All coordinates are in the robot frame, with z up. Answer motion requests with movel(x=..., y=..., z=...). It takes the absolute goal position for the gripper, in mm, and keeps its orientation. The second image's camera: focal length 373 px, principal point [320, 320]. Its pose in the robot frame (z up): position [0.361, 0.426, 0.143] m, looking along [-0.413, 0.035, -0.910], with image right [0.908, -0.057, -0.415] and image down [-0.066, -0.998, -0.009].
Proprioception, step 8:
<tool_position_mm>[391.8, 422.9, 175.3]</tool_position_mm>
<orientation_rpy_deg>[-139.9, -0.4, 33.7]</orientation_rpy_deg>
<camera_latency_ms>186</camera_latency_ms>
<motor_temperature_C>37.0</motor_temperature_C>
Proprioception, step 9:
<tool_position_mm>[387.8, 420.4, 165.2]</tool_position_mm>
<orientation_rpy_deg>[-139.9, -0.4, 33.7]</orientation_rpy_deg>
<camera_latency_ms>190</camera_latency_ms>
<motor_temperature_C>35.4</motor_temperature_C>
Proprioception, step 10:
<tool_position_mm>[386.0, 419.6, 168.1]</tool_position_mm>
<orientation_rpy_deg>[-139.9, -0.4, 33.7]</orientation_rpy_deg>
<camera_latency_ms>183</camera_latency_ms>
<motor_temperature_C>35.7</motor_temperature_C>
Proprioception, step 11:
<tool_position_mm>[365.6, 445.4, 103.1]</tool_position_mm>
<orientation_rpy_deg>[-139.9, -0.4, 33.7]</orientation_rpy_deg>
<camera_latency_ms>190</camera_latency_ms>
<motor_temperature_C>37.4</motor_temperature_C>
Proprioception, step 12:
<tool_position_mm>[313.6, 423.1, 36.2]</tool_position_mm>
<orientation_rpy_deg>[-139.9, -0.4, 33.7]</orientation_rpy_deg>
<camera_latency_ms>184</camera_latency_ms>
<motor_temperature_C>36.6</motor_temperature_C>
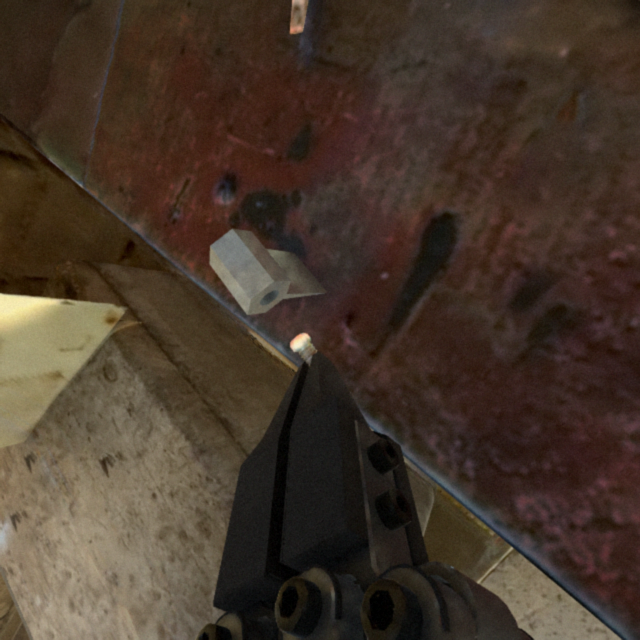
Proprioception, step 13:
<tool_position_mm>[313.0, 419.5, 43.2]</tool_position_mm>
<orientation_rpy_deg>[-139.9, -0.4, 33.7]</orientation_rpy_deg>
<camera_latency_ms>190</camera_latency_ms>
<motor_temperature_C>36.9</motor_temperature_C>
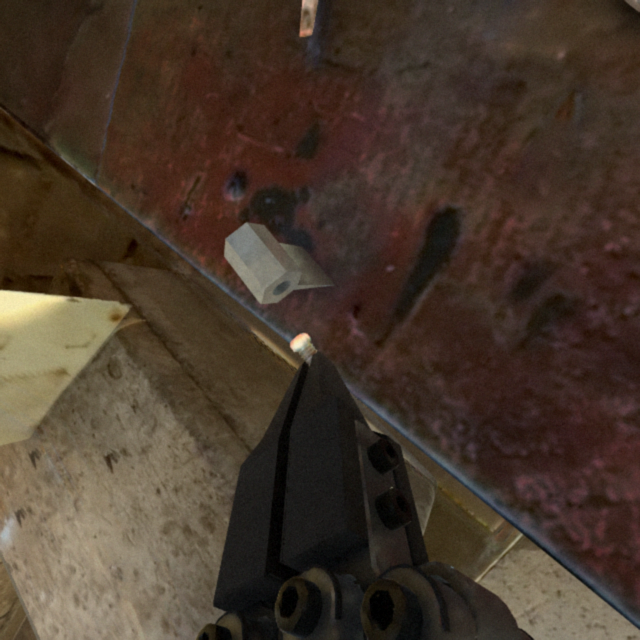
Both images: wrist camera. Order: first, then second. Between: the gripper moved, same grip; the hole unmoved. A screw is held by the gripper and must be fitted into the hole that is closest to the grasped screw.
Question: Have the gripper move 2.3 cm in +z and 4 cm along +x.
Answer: movel(x=353.0, y=419.5, z=66.2)

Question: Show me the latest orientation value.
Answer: [-139.9, -0.4, 33.7]
